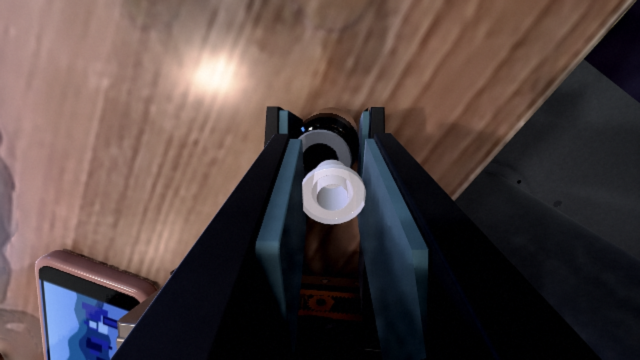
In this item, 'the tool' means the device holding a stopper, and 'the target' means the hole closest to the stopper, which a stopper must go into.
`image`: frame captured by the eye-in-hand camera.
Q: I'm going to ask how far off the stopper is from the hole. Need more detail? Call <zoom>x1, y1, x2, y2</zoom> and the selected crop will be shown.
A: <zoom>290, 110, 390, 210</zoom>
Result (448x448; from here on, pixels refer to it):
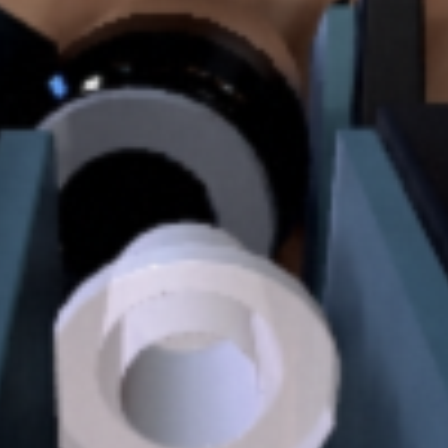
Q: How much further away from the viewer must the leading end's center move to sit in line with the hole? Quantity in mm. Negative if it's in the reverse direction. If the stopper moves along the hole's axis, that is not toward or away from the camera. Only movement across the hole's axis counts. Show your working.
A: Leading end at (185, 290), hole at (134, 232)
Gap along the axis ≈ 2.9 mm
Pushed straight in, it lands at (188, 276)
Its miss has a component of 26.5 px away from the viewer
Scale that way ≈ 14.02 px/mm
Offset = 26.5 / 14.02 = 1.9 mm
Answer: -1.9
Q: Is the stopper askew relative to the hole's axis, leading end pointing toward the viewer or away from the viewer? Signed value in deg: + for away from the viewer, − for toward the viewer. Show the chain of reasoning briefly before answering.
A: Leading end at (185, 290)
10 mm back along its center line: (189, 372)
If it were straight, that would be at (172, 347)
The difference has a component of 20.3 px away from the viewer
At about 15.93 px/mm, that's 20.3 / 15.93 = 1.3 mm
Its back end leans asin(1.3 / 10) = 7° that way, so its leading end points toward the viewer
Answer: -7
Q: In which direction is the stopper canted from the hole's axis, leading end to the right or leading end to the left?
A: left
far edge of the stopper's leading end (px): (163, 353)
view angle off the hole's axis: 17 degrees
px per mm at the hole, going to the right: 14.8
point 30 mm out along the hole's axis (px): (56, 428)
